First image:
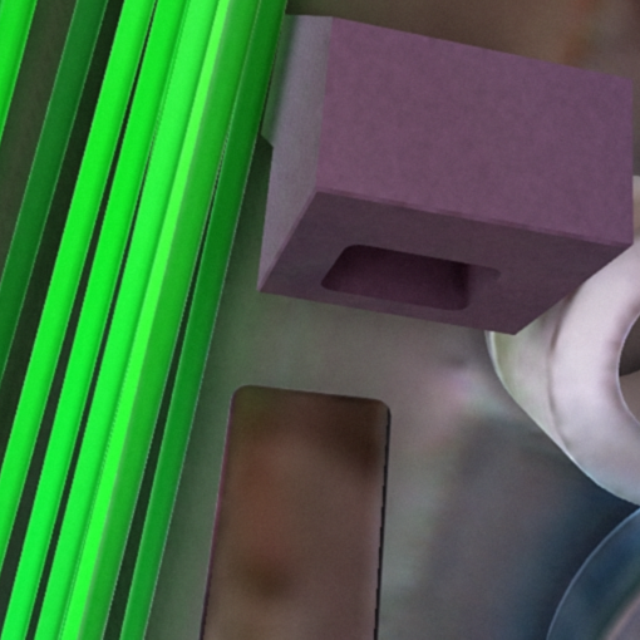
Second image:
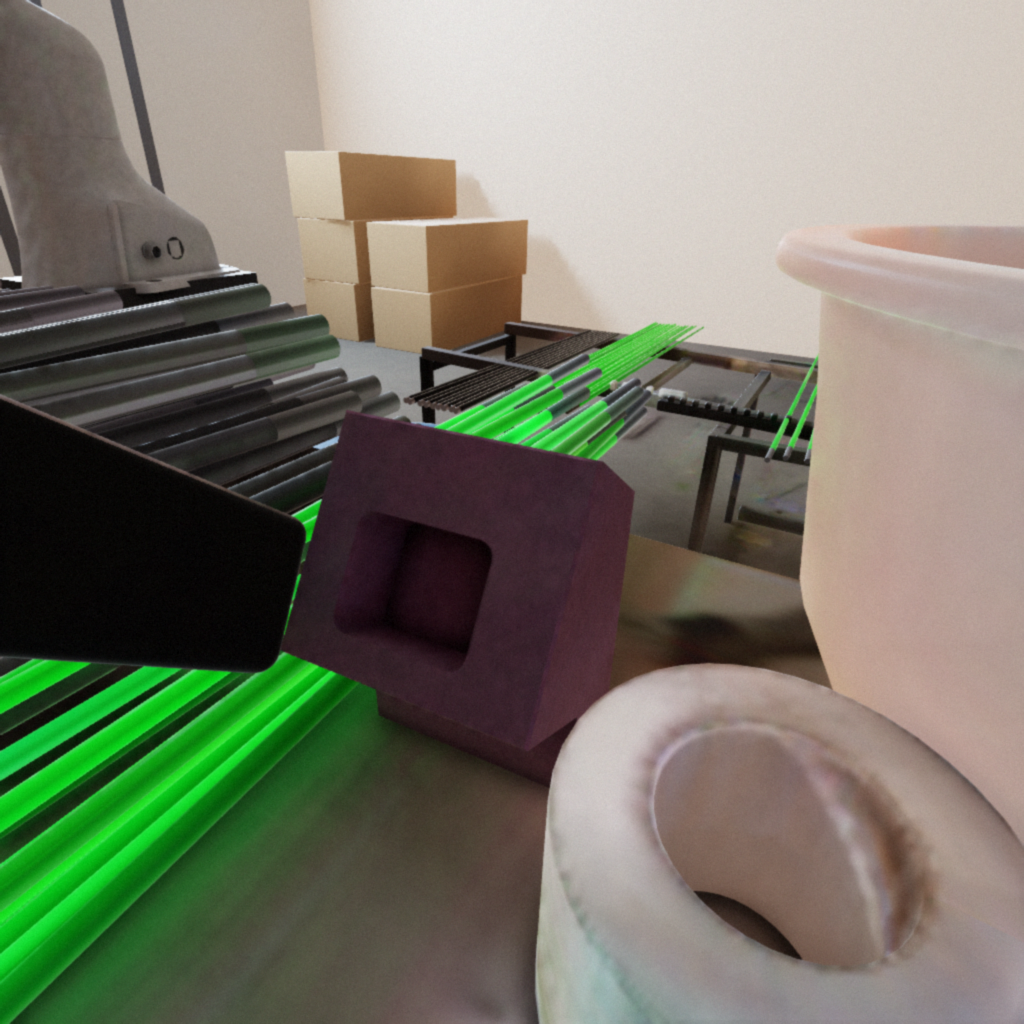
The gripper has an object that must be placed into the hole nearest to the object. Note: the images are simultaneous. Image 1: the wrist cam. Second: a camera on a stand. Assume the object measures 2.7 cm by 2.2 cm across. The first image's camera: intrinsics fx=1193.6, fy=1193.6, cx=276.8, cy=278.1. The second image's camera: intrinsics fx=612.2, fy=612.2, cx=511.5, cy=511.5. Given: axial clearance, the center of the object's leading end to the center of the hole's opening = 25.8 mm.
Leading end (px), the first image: (309, 412)
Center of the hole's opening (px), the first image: (408, 279)
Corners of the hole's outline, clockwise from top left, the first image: (348, 242), (507, 270), (460, 312), (316, 287)
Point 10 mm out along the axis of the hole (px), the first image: (404, 332)
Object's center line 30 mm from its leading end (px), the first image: (292, 582)
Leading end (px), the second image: (229, 588)
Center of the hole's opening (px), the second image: (409, 587)
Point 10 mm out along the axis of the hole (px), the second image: (377, 586)
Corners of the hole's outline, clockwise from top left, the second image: (362, 507), (496, 544), (460, 677), (329, 627)
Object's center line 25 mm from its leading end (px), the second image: (61, 550)
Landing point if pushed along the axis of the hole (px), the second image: (336, 590)
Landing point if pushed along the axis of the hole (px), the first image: (322, 274)
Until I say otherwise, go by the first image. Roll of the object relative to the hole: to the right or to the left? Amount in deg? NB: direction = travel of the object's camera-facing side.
Left, 10°
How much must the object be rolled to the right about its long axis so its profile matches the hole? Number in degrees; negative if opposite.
10
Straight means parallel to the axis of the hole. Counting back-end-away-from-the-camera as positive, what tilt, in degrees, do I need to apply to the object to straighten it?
9 degrees
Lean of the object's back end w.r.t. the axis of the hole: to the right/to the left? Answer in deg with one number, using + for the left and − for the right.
0
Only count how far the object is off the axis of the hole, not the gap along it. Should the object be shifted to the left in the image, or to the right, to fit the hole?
It should be shifted to the right.
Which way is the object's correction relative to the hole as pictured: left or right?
Right
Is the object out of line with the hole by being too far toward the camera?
No
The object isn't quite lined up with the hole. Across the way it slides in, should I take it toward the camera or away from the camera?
toward
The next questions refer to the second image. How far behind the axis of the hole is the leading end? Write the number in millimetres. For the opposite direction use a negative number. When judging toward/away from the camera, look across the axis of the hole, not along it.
15
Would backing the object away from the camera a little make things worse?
Yes
